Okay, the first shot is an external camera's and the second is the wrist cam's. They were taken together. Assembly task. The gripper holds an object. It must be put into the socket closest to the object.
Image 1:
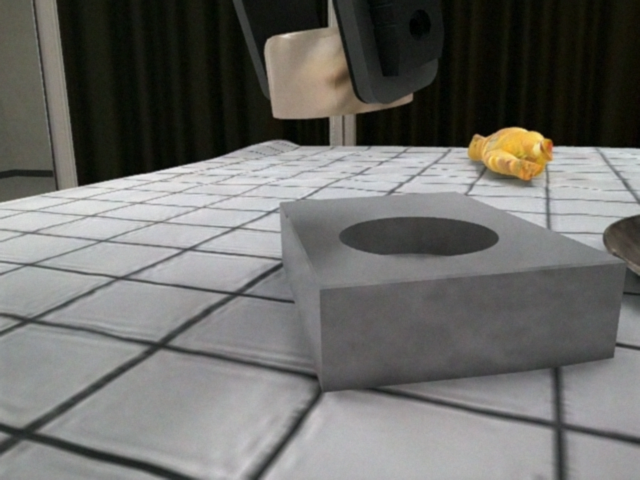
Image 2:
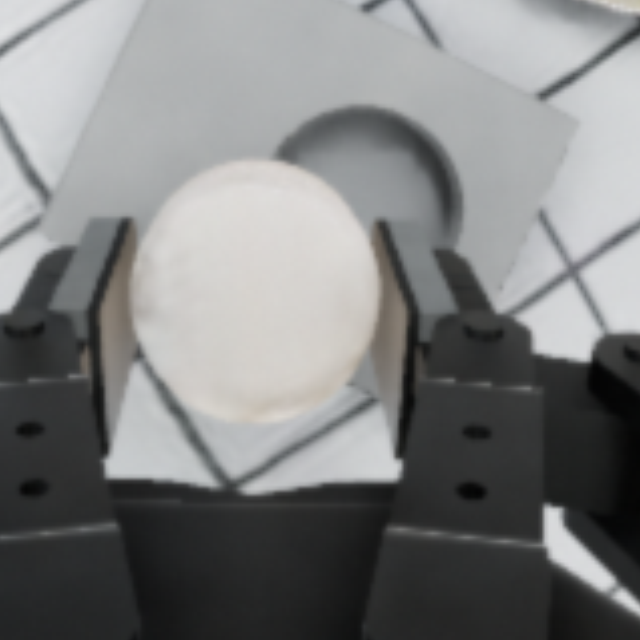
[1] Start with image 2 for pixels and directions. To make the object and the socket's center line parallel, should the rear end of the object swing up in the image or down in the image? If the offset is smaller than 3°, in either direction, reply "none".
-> Up
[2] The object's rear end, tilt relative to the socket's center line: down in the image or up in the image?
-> Down
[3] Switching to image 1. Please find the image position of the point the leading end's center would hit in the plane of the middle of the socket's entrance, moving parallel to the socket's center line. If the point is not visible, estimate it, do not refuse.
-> [344, 226]
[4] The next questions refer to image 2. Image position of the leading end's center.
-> [254, 276]
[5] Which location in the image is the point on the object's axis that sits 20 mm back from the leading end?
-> [254, 306]
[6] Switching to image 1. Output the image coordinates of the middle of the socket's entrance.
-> [416, 234]
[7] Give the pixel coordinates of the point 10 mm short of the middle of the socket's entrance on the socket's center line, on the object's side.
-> [417, 198]
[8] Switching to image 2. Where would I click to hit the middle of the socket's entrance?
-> [361, 213]
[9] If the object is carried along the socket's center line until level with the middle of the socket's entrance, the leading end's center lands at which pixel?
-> [258, 259]
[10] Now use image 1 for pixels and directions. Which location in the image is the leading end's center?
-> [342, 106]
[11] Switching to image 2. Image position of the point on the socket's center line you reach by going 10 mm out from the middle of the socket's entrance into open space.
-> [365, 215]
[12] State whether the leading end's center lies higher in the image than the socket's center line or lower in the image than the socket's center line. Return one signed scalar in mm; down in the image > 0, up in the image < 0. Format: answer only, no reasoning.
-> 9.2
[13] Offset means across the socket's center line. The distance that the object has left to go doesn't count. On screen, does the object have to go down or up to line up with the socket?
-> Up
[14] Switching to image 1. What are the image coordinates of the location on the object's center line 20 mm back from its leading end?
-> [334, 29]
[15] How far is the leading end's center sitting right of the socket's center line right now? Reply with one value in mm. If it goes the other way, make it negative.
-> -20.5
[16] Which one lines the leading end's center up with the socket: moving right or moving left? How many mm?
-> Right, 20.5 mm
